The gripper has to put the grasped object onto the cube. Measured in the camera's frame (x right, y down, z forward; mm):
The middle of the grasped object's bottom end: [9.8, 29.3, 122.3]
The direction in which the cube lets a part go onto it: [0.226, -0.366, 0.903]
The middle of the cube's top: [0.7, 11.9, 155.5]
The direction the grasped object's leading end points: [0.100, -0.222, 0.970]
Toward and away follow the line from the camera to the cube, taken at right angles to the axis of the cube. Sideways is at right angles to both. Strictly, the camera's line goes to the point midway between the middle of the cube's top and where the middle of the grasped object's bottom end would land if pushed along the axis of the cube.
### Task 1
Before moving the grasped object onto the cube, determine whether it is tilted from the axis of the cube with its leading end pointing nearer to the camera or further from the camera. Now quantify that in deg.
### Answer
11 degrees further
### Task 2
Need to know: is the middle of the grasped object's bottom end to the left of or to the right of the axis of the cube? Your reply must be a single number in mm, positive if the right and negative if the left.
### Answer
17.6
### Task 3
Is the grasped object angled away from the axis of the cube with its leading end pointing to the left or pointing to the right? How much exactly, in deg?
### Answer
4 degrees left
